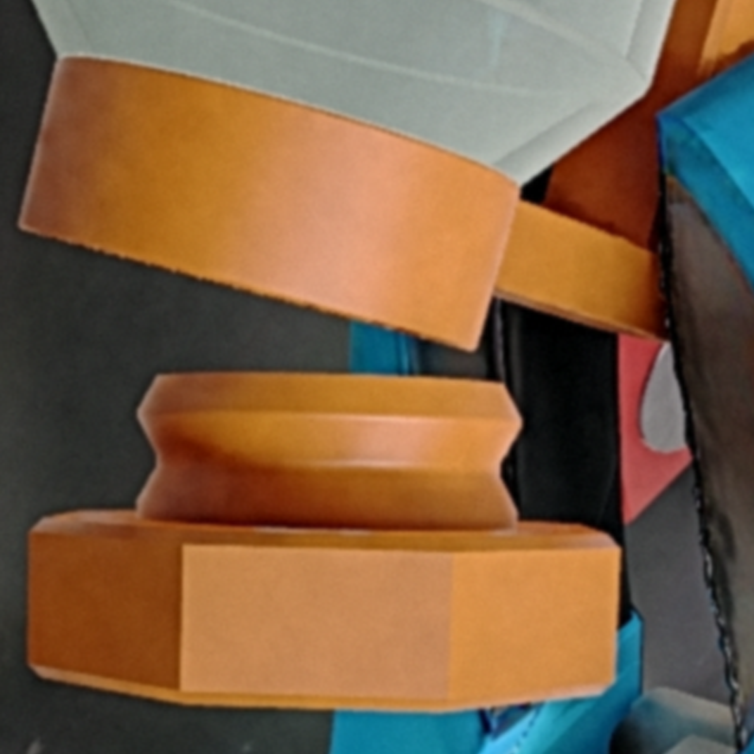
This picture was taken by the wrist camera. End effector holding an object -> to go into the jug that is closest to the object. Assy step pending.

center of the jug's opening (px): (248, 290)
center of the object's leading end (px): (330, 381)
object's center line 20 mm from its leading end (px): (323, 634)
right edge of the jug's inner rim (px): (426, 338)
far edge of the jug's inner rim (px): (252, 291)
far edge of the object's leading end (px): (326, 387)
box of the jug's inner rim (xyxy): [67, 241, 425, 338]
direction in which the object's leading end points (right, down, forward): [0.03, -0.99, -0.11]
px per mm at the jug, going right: 11.8
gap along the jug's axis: 5.2 mm
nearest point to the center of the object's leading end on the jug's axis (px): (233, 349)
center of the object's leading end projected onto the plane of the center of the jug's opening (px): (347, 316)

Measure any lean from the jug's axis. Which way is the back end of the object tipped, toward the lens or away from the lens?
Toward the lens

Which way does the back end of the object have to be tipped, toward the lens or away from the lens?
Away from the lens

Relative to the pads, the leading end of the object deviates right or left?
right

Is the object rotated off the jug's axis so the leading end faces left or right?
left

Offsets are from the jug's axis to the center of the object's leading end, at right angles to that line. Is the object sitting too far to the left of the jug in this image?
No

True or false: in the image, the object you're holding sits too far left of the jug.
False
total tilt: 14°
